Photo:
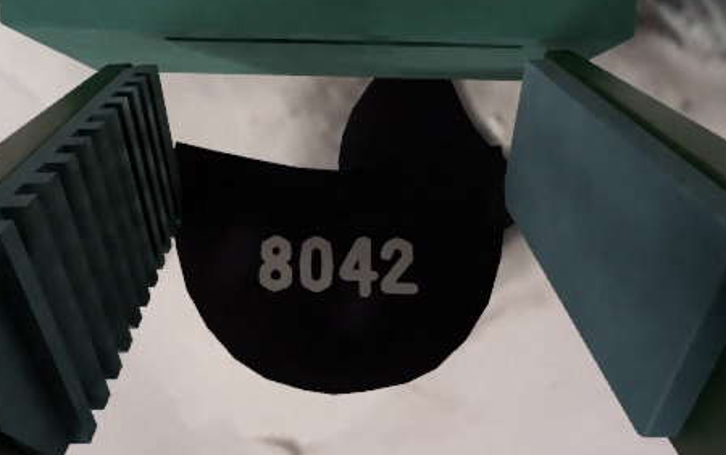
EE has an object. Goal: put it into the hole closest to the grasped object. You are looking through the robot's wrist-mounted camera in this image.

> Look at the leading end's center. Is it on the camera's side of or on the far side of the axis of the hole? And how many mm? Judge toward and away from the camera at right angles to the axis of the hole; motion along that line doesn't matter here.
4.3 mm to the far side

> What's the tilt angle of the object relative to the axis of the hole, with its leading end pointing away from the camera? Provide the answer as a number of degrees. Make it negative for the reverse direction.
10

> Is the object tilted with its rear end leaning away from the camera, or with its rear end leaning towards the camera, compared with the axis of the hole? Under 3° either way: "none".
towards

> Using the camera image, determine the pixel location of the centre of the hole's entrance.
(343, 42)

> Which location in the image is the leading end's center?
(338, 141)

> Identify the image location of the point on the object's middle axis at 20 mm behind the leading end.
(335, 265)

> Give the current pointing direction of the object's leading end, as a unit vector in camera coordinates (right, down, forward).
[0.03, -1.00, 0.07]

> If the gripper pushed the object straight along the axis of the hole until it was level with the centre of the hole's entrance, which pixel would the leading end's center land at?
(340, 49)

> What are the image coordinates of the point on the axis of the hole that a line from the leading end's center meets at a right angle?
(340, 139)

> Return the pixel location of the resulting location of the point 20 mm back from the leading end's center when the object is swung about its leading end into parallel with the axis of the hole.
(334, 263)

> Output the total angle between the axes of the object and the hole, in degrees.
10
